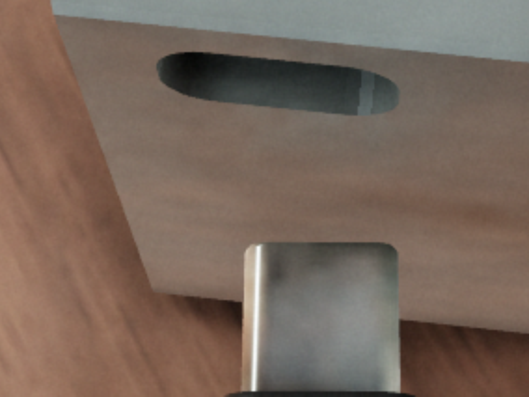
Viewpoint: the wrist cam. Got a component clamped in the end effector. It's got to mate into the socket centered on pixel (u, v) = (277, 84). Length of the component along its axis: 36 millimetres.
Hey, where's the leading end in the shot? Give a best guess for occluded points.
(321, 247)

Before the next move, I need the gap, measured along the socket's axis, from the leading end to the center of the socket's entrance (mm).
3.9

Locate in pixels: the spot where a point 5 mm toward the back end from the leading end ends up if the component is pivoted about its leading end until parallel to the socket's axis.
(311, 342)

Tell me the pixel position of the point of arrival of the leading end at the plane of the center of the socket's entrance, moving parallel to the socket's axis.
(329, 176)

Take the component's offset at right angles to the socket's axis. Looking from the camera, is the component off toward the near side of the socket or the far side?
Far side

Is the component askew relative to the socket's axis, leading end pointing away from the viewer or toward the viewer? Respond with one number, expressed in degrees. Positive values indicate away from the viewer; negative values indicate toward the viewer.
1

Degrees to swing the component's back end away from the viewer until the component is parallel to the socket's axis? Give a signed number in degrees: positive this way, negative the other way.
1
